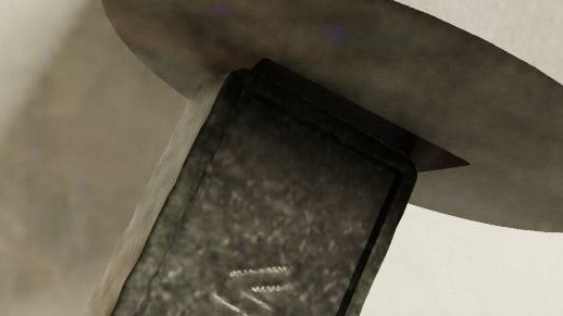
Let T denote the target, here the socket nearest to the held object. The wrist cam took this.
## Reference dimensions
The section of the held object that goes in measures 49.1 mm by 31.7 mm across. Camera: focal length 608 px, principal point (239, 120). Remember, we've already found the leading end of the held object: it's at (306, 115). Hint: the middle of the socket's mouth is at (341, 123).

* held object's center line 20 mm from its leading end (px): (271, 193)
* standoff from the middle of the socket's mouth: 2 mm
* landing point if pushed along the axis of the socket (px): (309, 108)
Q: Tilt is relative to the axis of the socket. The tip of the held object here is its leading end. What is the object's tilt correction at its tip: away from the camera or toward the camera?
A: The tip needs 4° away from the camera.
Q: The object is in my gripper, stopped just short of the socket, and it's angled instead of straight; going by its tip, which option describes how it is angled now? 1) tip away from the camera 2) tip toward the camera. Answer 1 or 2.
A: 2
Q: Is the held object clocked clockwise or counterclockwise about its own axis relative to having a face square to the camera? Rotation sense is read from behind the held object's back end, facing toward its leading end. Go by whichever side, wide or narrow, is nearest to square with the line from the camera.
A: clockwise
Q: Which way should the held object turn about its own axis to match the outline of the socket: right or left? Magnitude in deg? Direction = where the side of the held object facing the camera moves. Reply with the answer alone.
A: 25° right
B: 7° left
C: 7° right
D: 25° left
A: B
